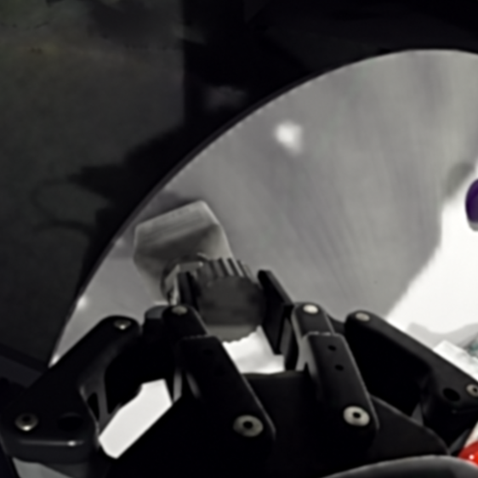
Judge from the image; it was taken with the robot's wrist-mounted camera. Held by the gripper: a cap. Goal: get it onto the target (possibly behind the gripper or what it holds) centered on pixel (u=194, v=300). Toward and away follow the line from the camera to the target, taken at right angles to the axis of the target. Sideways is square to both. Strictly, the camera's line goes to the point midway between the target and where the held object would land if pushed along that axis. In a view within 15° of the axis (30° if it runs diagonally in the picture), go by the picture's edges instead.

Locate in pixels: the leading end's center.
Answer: x=222, y=291
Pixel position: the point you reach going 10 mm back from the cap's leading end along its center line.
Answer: x=226, y=301
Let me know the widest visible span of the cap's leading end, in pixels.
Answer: 73 px
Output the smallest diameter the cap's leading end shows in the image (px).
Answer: 65 px
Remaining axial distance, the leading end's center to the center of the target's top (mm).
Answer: 9 mm
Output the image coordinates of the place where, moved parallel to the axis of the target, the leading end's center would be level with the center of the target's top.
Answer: x=218, y=283
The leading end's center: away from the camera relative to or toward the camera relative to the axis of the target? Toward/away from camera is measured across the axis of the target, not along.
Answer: toward
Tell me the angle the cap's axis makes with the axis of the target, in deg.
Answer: 1°
